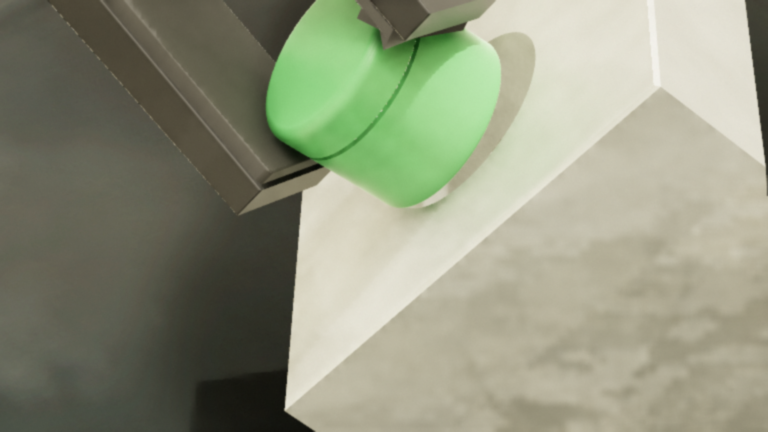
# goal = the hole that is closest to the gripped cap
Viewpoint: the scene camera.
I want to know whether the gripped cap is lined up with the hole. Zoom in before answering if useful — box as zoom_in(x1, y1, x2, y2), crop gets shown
zoom_in(250, 0, 600, 350)
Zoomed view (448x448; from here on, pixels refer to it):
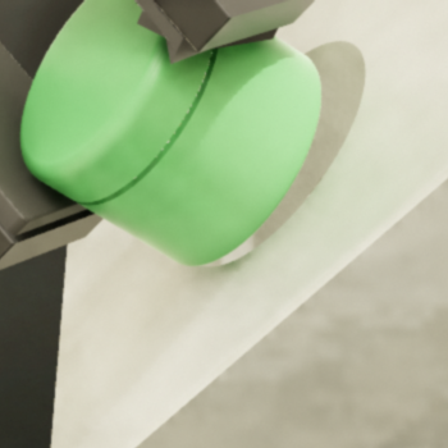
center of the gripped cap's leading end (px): (241, 159)
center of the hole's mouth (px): (273, 153)
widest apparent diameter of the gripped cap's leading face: 243 px
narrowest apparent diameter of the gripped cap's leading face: 111 px
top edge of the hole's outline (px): (353, 44)
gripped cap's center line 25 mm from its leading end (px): (94, 67)
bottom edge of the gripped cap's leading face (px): (175, 261)
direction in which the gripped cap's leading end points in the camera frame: [0.76, 0.46, 0.46]
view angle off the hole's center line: 67.1 degrees
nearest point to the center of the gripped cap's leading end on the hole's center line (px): (256, 140)
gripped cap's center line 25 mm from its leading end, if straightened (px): (97, 53)
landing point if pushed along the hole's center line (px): (259, 172)
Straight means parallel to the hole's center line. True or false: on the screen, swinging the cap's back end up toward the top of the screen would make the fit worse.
False
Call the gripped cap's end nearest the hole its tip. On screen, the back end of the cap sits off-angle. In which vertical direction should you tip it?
Up
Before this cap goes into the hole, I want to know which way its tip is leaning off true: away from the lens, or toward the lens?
Away from the lens
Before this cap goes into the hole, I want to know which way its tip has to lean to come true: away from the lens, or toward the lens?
Toward the lens
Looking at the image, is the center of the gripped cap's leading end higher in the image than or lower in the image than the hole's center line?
lower
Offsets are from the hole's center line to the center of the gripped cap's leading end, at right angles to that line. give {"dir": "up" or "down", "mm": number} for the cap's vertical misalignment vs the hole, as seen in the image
{"dir": "down", "mm": 3.2}
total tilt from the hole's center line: 6.1 degrees
